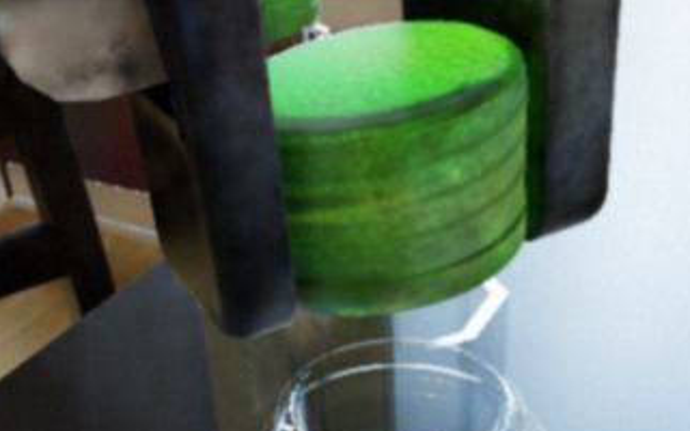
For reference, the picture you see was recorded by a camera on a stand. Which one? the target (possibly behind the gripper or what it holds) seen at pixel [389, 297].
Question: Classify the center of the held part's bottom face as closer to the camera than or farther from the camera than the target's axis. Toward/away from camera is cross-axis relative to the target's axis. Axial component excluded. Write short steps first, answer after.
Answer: Lower end at [373, 242], target at [389, 297]
Gap along the axis ≈ 5.5 mm
Pushed straight on, it lands at [375, 289]
Its miss has a component of 8.8 px farther from the camera
Scale that way ≈ 5.49 px/mm
Offset = 8.8 / 5.49 = 1.6 mm
Answer: Farther
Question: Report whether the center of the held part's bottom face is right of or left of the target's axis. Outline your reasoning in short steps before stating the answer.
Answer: Lower end at [373, 242], target at [389, 297]
Gap along the axis ≈ 5.5 mm
Pushed straight on, it lands at [375, 289]
Its miss has a component of 13.8 px left
Scale that way ≈ 10.82 px/mm
Offset = 13.8 / 10.82 = 1.3 mm
Answer: Left
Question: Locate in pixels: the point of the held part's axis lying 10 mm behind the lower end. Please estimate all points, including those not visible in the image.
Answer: [367, 151]
